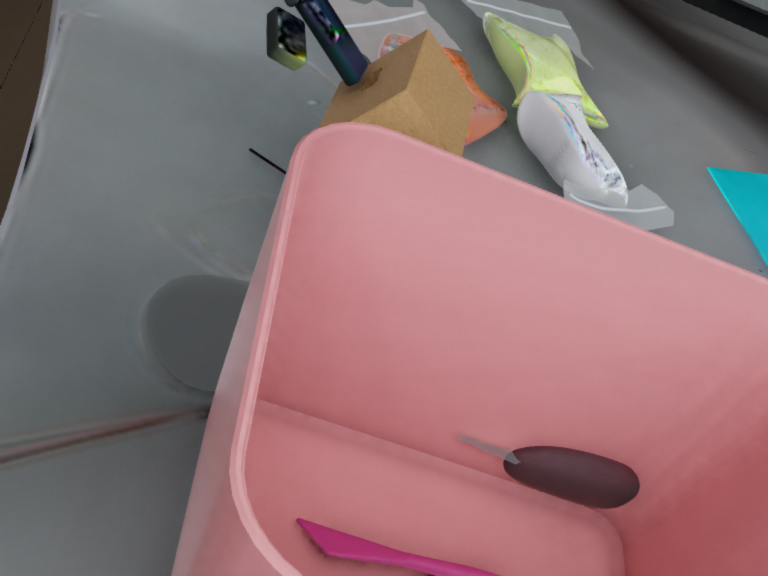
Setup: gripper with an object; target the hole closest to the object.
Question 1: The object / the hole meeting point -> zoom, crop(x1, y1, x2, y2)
crop(280, 0, 420, 140)
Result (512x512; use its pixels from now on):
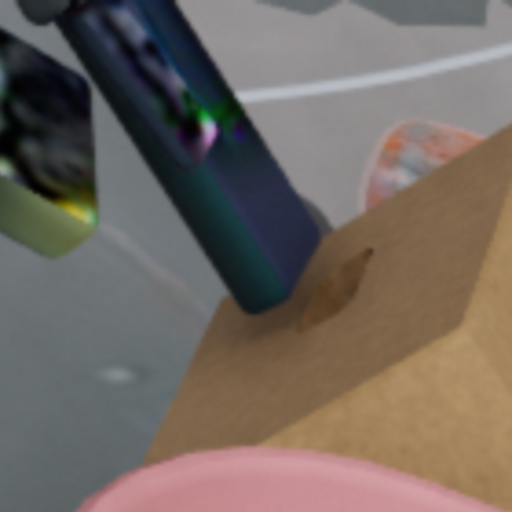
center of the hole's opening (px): (334, 291)
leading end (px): (289, 283)
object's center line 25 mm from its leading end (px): (146, 56)
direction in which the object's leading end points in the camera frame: [0.52, 0.76, 0.39]
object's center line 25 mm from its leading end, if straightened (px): (134, 64)
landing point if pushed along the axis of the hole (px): (307, 308)

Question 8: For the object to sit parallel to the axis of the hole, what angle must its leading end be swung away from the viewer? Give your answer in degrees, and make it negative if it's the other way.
-0.9

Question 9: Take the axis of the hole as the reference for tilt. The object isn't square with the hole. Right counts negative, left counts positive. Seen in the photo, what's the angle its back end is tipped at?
-2.9°

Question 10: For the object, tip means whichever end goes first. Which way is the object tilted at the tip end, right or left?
Left

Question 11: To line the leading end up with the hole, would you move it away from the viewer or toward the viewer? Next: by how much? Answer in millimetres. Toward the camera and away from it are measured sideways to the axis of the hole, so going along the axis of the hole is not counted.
toward, 1 mm

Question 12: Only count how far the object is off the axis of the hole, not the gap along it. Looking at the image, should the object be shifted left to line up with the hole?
No

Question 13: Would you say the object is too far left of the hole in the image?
Yes
